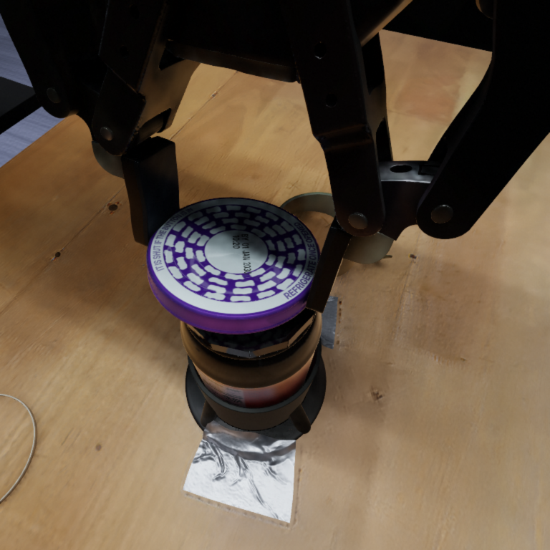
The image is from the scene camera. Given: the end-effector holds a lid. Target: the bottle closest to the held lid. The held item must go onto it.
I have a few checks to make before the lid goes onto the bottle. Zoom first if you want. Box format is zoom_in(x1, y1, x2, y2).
zoom_in(30, 90, 360, 420)
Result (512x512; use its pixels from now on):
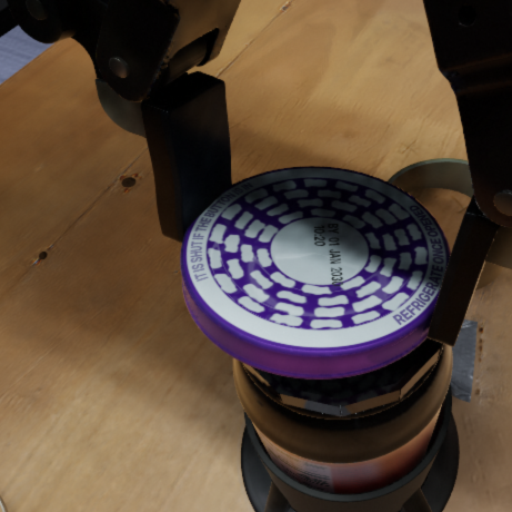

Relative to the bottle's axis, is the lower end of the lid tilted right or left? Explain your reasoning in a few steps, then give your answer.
Lower end at (319, 268)
10 mm back along its center line: (320, 240)
If it were straight, that would be at (316, 245)
The difference has a component of 4.5 px right
At about 4.12 px/mm, that's 4.5 / 4.12 = 1.1 mm
Its rear end leans asin(1.1 / 10) = 6° that way, so its lower end points left
=> left

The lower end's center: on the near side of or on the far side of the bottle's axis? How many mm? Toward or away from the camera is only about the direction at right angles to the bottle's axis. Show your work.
Lower end at (319, 268), bottle at (340, 301)
Gap along the axis ≈ 12.8 mm
Pushed straight on, it lands at (323, 295)
Its miss has a component of 8.1 px to the far side
Scale that way ≈ 3.07 px/mm
Offset = 8.1 / 3.07 = 2.6 mm
=> 2.6 mm to the far side

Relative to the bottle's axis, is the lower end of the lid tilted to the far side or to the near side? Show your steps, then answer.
If it were straight, the lid would be seen about 35° from end-on
It's seen about 44° from end-on
Its rear end leans 44 - 35 = 9° to the far side, so its lower end points to the near side
=> near side
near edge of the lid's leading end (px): (333, 380)
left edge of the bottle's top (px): (229, 313)
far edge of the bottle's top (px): (330, 217)
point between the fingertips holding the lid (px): (317, 282)
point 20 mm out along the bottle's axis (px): (336, 259)
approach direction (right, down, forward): [-0.02, 0.54, 0.84]
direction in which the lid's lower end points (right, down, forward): [-0.10, 0.67, 0.73]
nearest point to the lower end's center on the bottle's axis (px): (338, 275)
